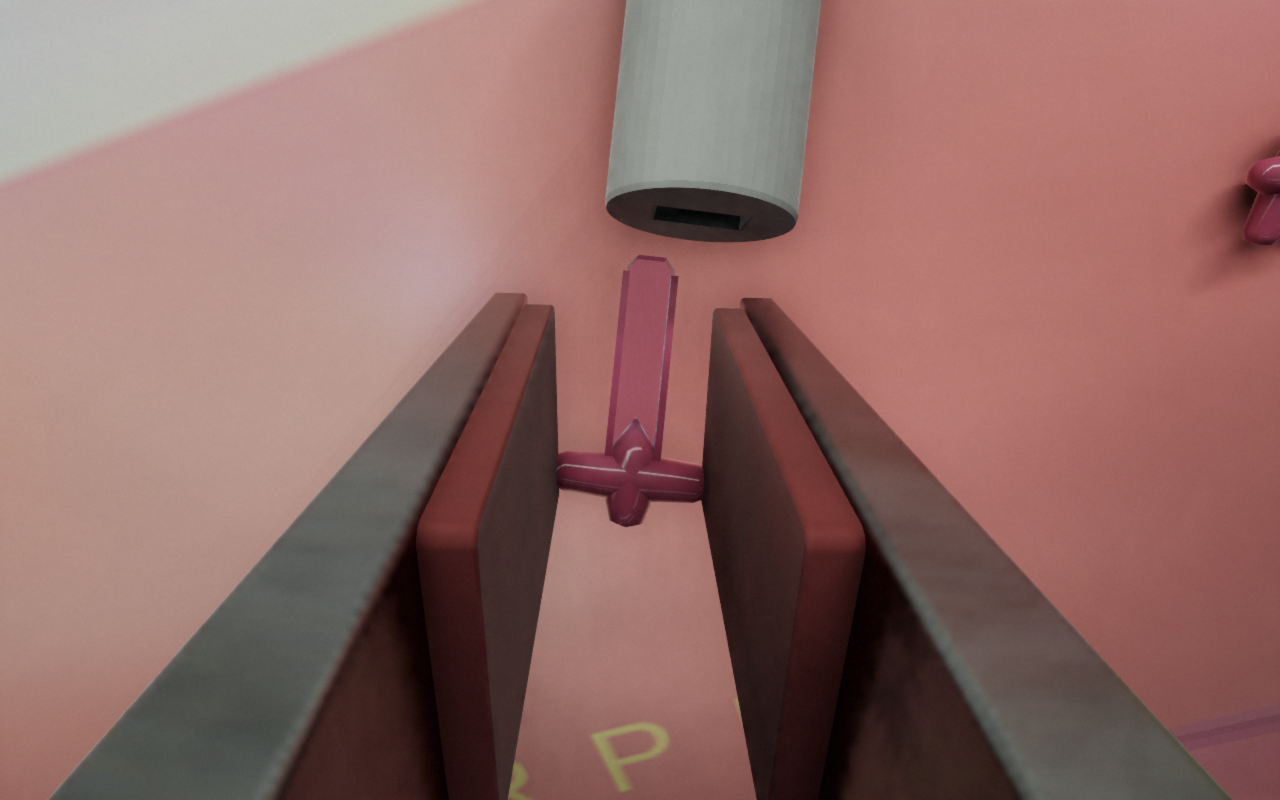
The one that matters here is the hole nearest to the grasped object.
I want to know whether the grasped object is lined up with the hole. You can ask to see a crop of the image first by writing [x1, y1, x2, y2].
[510, 60, 960, 510]
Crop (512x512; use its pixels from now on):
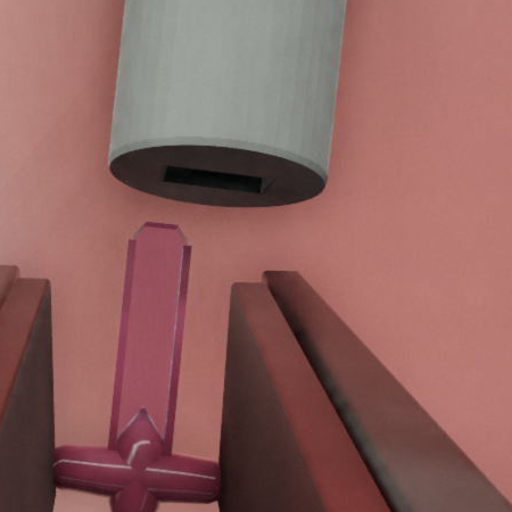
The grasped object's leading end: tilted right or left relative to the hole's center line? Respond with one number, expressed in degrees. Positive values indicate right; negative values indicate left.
-1
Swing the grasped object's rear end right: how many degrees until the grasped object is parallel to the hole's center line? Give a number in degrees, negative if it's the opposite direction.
-1
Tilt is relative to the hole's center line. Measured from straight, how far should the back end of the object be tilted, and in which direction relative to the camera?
2°, away from the camera
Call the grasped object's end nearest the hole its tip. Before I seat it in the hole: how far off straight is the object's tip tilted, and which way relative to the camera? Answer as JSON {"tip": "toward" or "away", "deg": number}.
{"tip": "away", "deg": 2}
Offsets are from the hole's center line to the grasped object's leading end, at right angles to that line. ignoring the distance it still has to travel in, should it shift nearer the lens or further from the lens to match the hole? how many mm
nearer the lens, 7 mm
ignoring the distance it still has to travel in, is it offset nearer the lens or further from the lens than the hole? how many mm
further from the lens, 7 mm
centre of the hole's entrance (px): (215, 180)
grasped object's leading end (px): (161, 225)
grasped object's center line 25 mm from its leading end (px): (137, 469)
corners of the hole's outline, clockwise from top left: (167, 165), (272, 179), (260, 193), (162, 181)
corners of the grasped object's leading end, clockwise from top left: (134, 220), (189, 226), (187, 230), (134, 225)
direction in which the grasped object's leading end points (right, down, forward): [0.10, -0.99, 0.04]
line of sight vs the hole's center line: 75 degrees
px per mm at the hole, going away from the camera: 3.0
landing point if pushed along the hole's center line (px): (164, 195)
